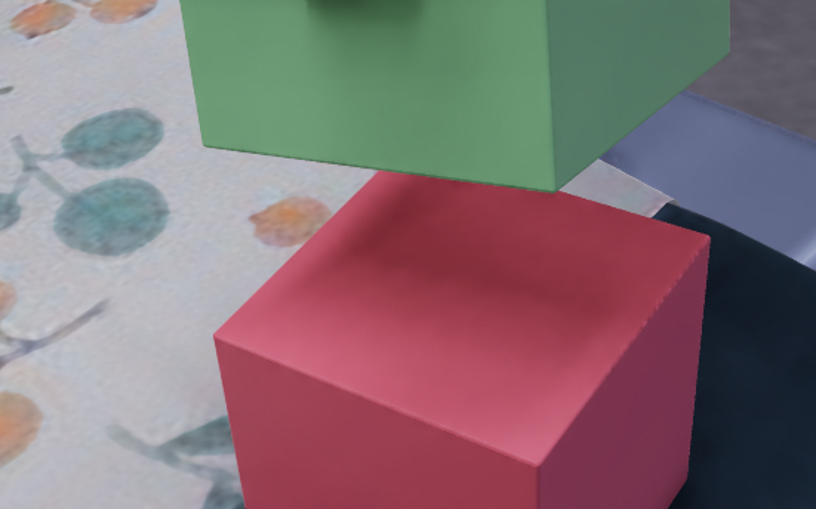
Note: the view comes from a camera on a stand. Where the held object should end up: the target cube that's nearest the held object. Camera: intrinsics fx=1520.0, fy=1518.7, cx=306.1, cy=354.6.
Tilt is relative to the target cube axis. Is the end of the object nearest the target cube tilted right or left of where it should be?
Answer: right
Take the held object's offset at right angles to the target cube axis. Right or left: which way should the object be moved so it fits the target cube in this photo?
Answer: left
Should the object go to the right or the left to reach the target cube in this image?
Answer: The left
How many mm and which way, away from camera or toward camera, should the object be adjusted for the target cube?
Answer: 10 mm toward the camera.
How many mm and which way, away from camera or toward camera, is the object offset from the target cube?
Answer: 10 mm away from the camera.
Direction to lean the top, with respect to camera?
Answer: Toward the camera.
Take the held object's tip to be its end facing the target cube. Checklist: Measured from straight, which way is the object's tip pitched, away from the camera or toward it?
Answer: The tip is pitched 15° toward the camera.
